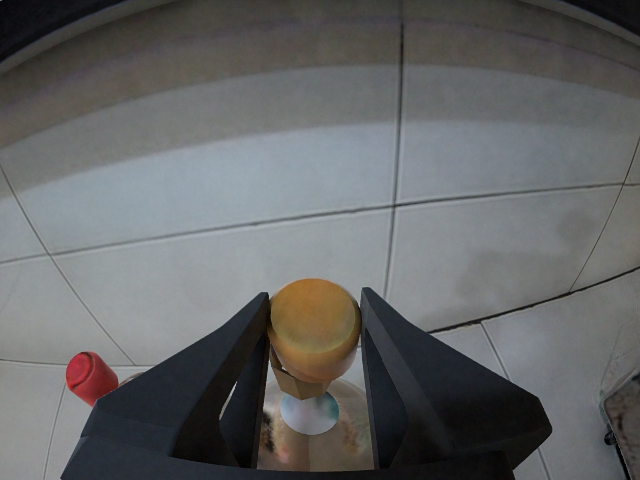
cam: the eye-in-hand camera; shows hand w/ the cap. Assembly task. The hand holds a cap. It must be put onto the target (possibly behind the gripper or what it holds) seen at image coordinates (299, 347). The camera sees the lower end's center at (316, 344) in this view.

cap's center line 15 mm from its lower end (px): (316, 330)
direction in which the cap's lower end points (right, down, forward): [-0.03, 0.64, 0.77]
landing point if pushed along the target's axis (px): (316, 348)
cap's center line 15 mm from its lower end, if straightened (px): (313, 323)
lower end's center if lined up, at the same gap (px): (298, 343)
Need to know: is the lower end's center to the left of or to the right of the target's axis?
right
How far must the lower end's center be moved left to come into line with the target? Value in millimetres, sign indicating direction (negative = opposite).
7
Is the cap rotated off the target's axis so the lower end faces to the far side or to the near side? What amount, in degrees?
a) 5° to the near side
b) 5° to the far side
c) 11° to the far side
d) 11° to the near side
c
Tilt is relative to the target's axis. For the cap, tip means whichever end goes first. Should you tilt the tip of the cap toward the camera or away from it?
toward
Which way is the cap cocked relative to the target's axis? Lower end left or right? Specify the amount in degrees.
left, 3°
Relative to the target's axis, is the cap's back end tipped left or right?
right
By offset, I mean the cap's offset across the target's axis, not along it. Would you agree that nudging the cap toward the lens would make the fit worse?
Yes
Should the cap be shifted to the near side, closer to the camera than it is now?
No
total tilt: 12°
